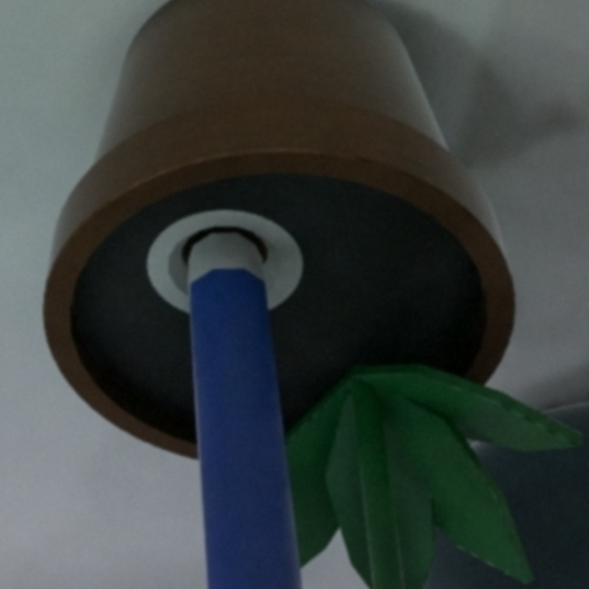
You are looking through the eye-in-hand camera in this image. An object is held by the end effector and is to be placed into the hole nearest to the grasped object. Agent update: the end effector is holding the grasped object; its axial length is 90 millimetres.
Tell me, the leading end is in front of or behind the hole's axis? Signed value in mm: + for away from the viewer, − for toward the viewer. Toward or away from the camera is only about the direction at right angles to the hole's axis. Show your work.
Leading end at (223, 252), hole at (224, 266)
Gap along the axis ≈ 1.4 mm
Pushed straight in, it lands at (223, 244)
Its miss has a component of 21.9 px toward the viewer
Scale that way ≈ 5.03 px/mm
Offset = 21.9 / 5.03 = 4.4 mm
Answer: -4.4
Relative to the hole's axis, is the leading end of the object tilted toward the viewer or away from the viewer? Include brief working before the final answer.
If it were straight, the object would be seen about 46° from end-on
It's seen about 50° from end-on
Its tail end leans 50 - 46 = 4° away from the viewer, so its leading end points toward the viewer
Answer: Toward
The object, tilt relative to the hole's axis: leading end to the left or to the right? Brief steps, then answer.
Leading end at (223, 252)
30 mm back along its center line: (241, 446)
If it were straight, that would be at (224, 437)
The difference has a component of 16.8 px to the right
At about 8.42 px/mm, that's 16.8 / 8.42 = 2.0 mm
Its tail end leans asin(2.0 / 30) = 4° that way, so its leading end points to the left
Answer: Left
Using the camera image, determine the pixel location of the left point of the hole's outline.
(171, 266)
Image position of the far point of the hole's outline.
(224, 303)
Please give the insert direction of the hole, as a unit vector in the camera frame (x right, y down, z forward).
[0.03, -0.57, 0.82]
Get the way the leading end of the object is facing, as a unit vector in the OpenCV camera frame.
[-0.04, -0.62, 0.78]
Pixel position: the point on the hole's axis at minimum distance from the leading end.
(224, 274)
